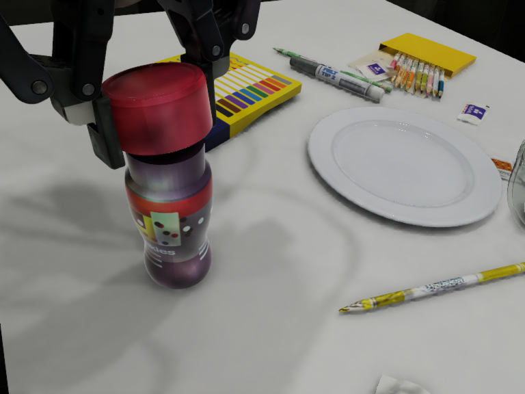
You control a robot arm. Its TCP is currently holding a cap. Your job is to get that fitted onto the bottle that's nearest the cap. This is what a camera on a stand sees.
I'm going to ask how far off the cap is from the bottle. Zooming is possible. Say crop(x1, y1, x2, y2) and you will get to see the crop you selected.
crop(90, 40, 240, 190)
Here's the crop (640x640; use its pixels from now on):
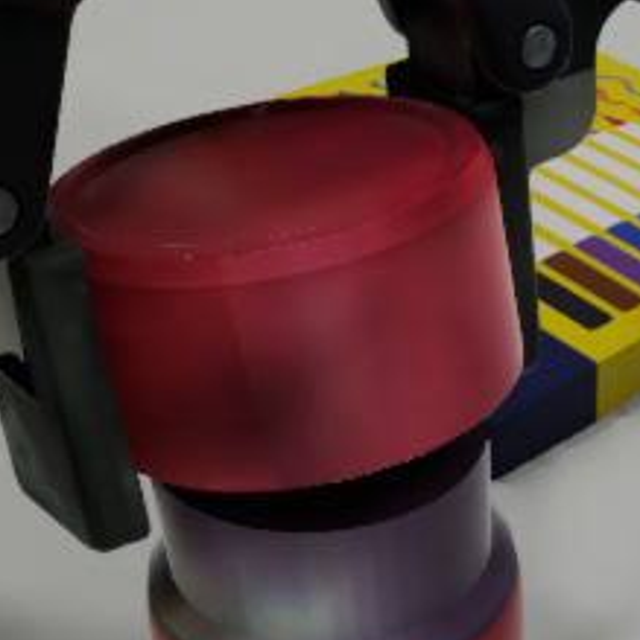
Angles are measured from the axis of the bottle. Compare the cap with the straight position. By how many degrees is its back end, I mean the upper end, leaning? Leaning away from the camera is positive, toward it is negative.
+8°
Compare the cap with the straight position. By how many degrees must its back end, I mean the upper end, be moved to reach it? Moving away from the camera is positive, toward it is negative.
-8°
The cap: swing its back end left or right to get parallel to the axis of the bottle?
right
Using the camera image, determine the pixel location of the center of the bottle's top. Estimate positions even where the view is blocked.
x=320, y=424
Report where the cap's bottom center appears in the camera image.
x=317, y=383
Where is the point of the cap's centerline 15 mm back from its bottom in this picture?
x=289, y=267
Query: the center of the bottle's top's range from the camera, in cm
21.2 cm
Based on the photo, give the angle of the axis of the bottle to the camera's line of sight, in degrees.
55°
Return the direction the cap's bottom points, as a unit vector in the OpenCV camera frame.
[0.07, 0.79, 0.60]
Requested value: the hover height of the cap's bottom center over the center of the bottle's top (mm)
6 mm
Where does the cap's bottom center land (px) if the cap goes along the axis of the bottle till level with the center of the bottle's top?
x=322, y=421
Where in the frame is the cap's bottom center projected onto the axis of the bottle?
x=316, y=385
